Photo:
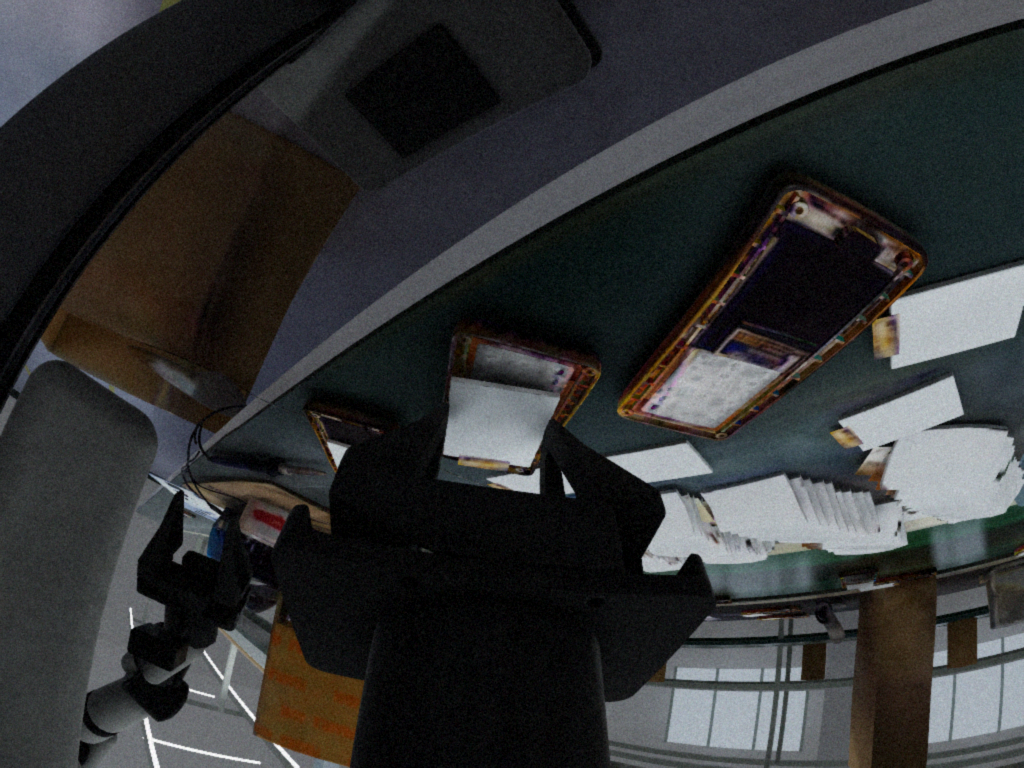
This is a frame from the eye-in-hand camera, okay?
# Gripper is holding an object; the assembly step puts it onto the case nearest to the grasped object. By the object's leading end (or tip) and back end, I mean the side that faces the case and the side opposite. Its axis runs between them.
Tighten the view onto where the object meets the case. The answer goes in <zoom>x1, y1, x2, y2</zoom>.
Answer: <zoom>380, 180, 700, 500</zoom>
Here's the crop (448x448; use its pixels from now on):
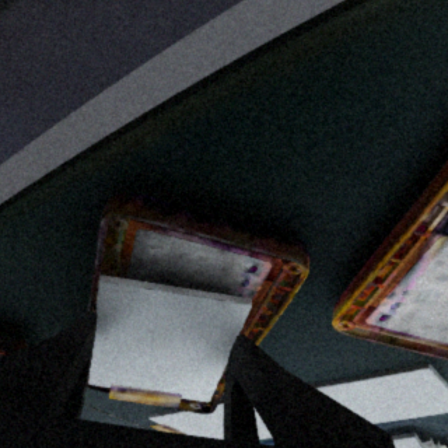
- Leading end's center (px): (161, 343)
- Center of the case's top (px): (168, 338)
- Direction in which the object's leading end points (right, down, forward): [0.07, -0.79, 0.61]
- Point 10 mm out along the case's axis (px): (162, 366)
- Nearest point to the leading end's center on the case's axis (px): (163, 359)
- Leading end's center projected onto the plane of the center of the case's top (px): (166, 321)

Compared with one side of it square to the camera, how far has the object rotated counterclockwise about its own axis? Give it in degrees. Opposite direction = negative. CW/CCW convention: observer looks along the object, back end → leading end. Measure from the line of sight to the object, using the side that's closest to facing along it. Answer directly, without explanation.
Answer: -5

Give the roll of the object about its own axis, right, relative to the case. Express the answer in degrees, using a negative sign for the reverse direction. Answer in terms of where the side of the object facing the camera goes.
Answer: -2

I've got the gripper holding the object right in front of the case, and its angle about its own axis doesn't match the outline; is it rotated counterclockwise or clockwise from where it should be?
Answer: It's rotated 2° counterclockwise from where it should be.

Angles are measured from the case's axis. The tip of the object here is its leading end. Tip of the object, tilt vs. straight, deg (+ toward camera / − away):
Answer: -7°

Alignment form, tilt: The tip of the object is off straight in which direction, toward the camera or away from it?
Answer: The tip is off straight by 7° away from the camera.

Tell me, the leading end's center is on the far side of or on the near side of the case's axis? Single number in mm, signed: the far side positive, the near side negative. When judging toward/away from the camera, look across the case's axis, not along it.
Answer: -11.4

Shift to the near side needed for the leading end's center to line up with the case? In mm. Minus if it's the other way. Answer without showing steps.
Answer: -11.4

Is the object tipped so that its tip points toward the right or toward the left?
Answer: Its tip points toward the left.

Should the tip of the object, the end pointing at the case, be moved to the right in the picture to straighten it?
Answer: Yes
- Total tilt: 9°
